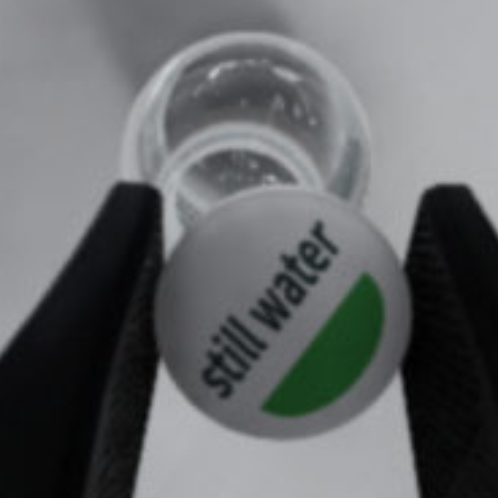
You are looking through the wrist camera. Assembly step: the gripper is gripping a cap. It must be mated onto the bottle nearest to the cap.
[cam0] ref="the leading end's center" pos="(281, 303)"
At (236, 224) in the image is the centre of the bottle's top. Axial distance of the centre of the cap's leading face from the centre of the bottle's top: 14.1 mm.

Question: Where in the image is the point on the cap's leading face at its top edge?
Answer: (282, 183)

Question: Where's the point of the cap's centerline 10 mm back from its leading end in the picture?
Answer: (283, 316)

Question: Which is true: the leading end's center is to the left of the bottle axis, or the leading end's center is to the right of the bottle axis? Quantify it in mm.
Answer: right, 6.3 mm

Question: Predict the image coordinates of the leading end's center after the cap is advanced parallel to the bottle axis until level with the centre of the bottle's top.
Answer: (279, 275)

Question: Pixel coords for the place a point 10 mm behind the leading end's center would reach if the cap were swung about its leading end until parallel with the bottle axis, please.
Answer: (283, 327)

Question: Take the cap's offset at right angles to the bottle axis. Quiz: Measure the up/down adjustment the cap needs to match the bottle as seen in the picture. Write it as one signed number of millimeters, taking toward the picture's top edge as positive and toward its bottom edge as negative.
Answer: +7.8 mm

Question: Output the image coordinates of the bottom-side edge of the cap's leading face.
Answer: (280, 417)

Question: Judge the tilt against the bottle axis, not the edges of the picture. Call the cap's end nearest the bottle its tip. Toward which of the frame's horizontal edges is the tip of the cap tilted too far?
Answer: Toward the bottom edge

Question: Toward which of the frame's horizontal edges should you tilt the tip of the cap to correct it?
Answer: Toward the top edge
